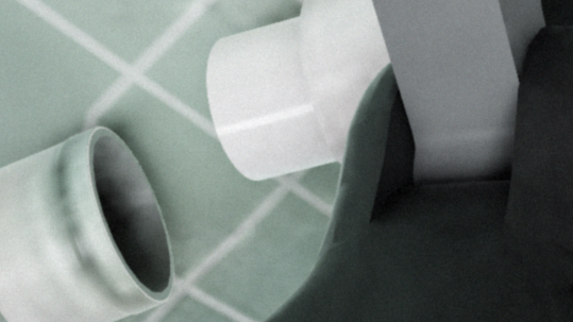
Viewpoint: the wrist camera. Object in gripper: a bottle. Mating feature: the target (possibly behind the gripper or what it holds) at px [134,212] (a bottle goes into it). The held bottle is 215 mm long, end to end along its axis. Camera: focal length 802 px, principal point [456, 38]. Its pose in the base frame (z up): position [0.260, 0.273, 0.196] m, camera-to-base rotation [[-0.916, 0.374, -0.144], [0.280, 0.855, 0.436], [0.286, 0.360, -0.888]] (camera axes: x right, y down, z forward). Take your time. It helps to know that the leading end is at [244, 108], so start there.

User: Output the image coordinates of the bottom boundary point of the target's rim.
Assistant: [164, 290]
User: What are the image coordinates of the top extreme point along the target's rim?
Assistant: [103, 135]
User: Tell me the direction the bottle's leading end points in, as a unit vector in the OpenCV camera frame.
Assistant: [-0.96, 0.26, 0.14]
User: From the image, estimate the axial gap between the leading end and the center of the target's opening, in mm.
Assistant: 28.0
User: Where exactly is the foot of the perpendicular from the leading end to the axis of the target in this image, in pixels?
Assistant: [265, 158]
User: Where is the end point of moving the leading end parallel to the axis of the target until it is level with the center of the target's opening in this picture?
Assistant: [110, 161]
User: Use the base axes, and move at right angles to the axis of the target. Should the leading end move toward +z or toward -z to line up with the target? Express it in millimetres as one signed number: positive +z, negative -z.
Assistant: +3.4
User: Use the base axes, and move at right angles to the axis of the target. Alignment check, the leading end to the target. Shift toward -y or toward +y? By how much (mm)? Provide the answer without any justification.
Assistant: 10.9 mm +y
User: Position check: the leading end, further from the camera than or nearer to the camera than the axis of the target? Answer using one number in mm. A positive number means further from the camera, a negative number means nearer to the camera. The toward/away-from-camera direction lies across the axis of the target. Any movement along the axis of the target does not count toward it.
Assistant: -1.9
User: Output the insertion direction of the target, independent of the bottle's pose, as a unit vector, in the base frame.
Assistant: [1.00, 0.00, -0.01]
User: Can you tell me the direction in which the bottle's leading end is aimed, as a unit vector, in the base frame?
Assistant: [0.95, 0.01, -0.31]
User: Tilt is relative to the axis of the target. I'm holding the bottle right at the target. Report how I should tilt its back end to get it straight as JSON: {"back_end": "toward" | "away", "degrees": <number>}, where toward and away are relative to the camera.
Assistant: {"back_end": "away", "degrees": 16}
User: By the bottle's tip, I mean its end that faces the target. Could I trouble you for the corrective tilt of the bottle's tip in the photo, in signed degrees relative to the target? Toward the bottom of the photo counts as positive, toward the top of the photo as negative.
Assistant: +7°
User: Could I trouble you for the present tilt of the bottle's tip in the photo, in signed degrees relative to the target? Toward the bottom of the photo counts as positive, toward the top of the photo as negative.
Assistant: -7°
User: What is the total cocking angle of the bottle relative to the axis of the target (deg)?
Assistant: 17
